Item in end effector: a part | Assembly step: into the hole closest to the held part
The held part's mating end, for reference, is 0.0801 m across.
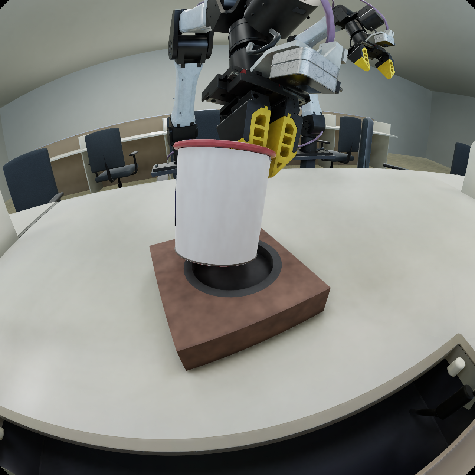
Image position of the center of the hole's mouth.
(232, 261)
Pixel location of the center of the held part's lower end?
(215, 251)
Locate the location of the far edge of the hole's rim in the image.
(229, 240)
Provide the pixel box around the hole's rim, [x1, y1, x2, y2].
[191, 240, 273, 290]
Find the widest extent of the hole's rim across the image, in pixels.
81
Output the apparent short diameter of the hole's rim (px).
50
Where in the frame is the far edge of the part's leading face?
(214, 239)
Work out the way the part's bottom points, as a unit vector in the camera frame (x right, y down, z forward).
[-0.10, 0.96, 0.27]
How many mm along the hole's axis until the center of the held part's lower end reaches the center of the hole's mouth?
12 mm
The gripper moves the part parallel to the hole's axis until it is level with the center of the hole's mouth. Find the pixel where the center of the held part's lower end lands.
(217, 261)
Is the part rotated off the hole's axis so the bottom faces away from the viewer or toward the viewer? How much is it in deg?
15° toward
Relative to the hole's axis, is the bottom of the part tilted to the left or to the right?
Left
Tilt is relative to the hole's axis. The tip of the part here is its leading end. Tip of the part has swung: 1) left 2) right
1
